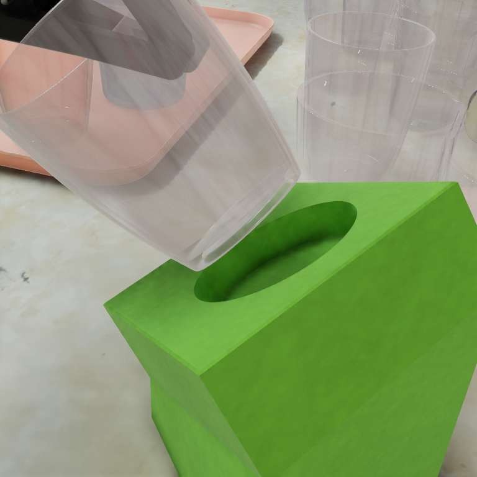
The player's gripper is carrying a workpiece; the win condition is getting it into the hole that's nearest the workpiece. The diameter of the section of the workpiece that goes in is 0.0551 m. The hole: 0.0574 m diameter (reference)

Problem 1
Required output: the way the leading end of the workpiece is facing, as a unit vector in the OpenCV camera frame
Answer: [0.69, 0.72, 0.13]

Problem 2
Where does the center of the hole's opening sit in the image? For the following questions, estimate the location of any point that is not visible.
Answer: (273, 248)

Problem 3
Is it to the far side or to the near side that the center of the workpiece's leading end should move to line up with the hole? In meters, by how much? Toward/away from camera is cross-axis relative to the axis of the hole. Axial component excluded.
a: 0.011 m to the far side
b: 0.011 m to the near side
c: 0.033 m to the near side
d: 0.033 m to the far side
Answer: b

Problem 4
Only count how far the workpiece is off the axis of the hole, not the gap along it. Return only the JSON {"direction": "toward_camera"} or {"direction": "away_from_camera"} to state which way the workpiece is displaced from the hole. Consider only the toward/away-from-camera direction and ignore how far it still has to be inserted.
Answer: {"direction": "away_from_camera"}

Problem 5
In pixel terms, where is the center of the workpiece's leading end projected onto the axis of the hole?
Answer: (260, 225)

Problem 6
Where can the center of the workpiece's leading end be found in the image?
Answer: (248, 221)

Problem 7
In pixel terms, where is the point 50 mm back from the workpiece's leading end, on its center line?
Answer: (141, 108)

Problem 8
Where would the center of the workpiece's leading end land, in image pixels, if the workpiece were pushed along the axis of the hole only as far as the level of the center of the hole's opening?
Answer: (260, 243)

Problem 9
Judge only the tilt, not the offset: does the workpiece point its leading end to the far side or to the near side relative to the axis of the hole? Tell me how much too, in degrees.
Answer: near side, 8 degrees

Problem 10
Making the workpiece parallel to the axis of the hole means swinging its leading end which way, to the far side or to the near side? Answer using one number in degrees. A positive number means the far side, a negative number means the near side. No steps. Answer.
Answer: 8

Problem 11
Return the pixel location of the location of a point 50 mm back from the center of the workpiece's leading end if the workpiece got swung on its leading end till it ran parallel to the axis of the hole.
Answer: (172, 84)
